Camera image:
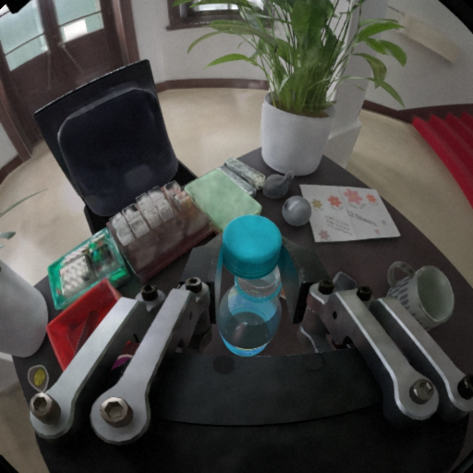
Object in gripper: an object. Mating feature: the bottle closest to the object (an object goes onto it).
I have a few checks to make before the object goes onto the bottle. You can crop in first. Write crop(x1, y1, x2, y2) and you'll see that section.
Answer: crop(150, 210, 280, 340)
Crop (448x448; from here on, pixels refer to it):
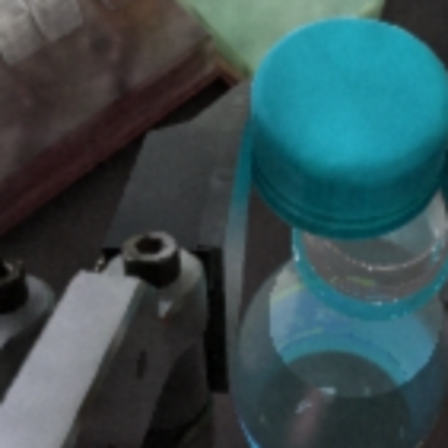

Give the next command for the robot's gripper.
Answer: Swing the object's back end 3 degrees nearer to the camera, pivoting on its bottom. Move the object 7.4 mm to the right and 5.8 mm nearer to the camera. Then push it straight on.
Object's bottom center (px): (346, 152)
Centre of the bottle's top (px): (382, 206)
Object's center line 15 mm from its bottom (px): (353, 98)
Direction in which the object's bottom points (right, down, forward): [-0.02, 0.59, 0.81]
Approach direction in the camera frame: [-0.01, 0.55, 0.83]
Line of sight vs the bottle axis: 26 degrees
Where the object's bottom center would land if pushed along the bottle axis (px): (344, 167)
